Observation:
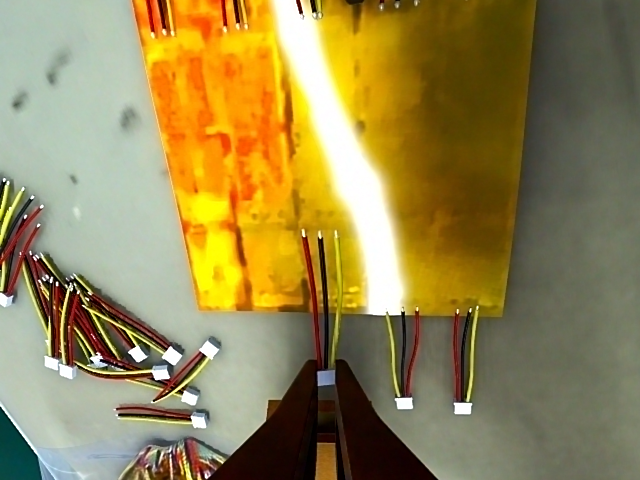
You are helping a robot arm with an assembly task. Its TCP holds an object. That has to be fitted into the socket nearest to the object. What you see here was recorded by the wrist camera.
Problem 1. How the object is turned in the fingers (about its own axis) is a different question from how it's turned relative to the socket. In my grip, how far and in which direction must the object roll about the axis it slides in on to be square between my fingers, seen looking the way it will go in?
9° clockwise

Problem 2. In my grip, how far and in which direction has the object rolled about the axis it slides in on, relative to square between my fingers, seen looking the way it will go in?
9° counterclockwise

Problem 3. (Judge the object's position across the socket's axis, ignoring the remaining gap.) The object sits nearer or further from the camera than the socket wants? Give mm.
Further, 4.8 mm.

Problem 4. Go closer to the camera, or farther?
Closer.

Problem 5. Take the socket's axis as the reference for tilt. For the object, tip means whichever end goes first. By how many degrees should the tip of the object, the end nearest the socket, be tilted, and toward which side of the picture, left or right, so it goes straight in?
2° to the left

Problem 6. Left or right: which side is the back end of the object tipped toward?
Left

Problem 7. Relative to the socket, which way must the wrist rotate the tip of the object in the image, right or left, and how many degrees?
Left, 2 degrees

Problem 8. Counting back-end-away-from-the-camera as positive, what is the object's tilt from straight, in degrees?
9 degrees

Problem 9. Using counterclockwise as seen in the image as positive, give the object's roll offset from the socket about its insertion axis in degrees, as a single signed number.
7

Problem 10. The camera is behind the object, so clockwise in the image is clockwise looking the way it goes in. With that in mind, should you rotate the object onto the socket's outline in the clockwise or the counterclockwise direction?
Rotate it in the clockwise direction.
